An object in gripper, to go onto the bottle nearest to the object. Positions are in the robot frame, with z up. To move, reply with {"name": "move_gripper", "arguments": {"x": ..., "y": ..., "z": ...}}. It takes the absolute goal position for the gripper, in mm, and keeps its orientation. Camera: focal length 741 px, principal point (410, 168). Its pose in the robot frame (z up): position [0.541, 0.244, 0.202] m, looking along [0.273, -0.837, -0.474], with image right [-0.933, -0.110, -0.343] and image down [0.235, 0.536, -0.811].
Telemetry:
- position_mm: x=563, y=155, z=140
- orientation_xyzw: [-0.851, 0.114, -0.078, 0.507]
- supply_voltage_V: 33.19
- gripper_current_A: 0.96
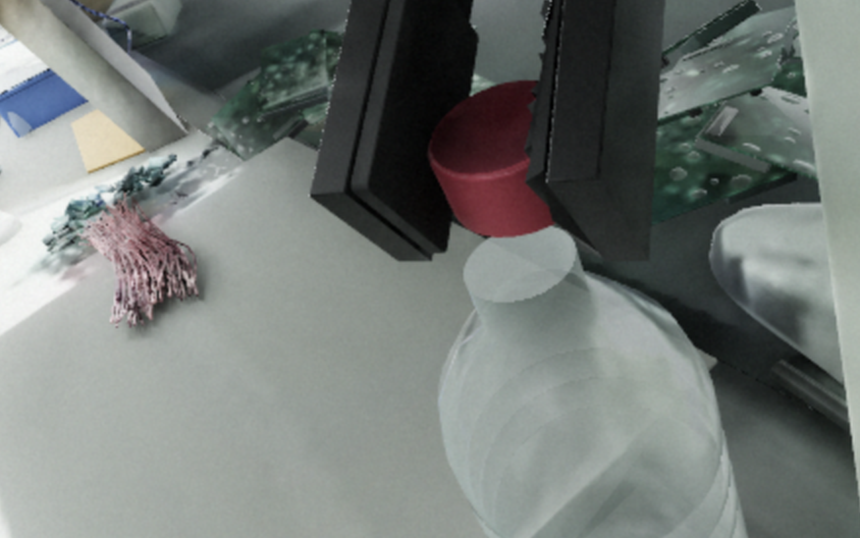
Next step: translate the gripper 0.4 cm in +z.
{"name": "move_gripper", "arguments": {"x": 563, "y": 155, "z": 144}}
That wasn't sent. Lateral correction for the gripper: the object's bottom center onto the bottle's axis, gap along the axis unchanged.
{"name": "move_gripper", "arguments": {"x": 569, "y": 151, "z": 140}}
